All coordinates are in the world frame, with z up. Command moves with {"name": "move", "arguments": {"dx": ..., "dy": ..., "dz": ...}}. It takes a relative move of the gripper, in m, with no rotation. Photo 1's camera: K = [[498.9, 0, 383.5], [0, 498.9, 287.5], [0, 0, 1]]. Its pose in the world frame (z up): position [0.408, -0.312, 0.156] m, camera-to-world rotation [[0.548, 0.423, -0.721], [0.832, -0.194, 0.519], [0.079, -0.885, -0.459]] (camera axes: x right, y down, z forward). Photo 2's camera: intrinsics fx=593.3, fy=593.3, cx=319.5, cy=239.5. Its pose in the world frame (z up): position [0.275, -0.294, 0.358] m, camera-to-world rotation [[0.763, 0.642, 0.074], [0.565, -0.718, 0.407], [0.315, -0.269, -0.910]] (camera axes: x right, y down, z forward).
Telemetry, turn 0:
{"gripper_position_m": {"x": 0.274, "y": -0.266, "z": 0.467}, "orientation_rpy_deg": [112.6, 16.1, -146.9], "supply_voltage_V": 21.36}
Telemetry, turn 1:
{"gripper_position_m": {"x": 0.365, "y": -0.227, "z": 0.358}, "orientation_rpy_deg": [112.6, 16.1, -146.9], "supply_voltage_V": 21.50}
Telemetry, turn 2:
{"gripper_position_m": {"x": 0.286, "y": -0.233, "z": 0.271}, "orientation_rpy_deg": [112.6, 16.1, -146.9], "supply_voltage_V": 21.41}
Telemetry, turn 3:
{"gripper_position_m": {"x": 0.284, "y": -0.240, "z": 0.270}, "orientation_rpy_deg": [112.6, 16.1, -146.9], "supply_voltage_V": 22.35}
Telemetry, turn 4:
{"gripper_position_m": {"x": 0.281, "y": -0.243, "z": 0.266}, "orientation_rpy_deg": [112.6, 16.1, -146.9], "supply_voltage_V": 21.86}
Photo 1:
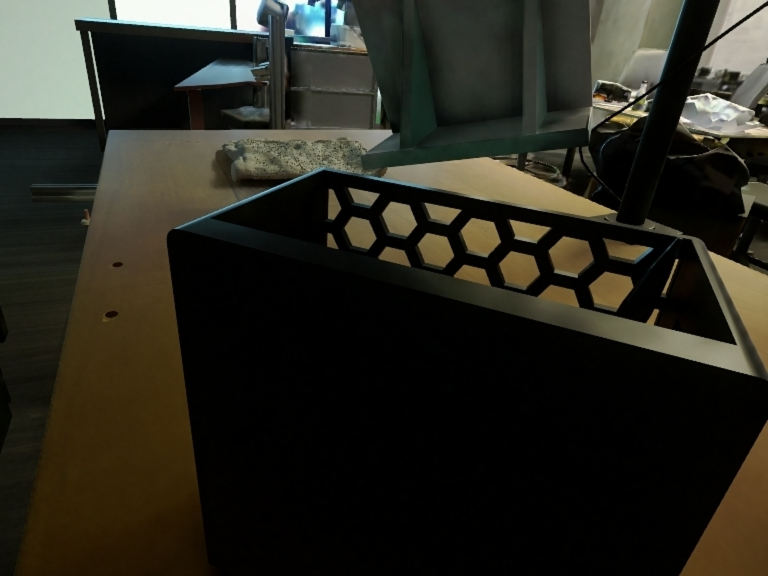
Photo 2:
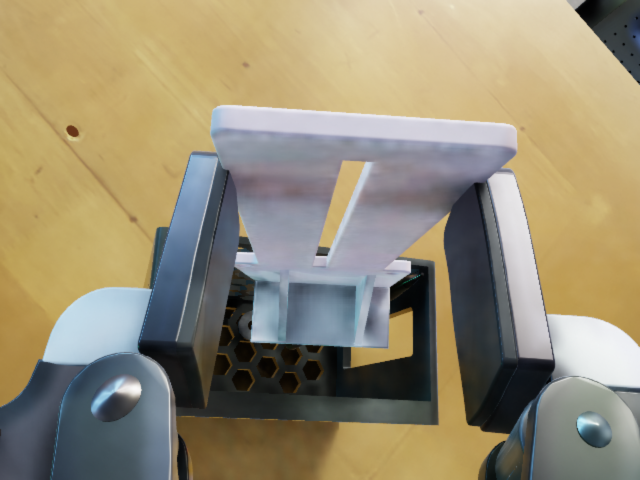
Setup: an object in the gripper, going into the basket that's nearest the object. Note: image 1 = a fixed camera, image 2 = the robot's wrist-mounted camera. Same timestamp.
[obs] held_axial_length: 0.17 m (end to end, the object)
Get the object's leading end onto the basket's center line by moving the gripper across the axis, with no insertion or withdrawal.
{"name": "move", "arguments": {"dx": 0.001, "dy": -0.001, "dz": 0.000}}
